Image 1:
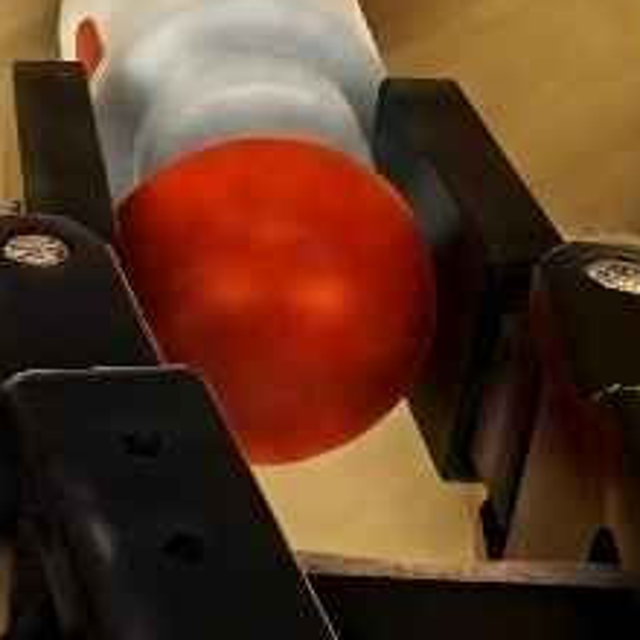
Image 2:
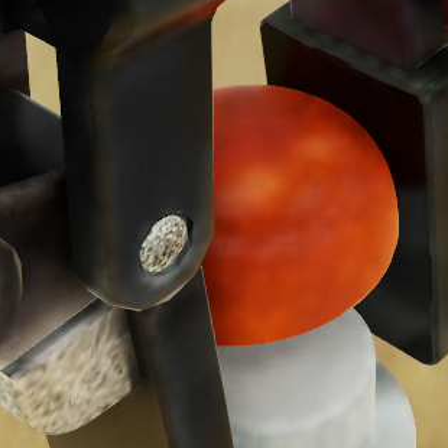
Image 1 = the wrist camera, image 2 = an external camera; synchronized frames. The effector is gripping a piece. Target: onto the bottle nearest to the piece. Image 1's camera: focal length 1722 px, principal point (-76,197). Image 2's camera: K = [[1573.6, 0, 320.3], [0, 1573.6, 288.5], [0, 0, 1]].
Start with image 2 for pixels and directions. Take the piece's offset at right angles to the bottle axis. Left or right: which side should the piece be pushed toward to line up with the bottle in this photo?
right

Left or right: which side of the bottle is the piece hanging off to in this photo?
left

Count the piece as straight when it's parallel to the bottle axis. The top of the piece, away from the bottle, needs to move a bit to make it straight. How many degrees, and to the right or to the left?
3.4° to the right

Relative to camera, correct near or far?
Near

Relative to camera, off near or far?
Far
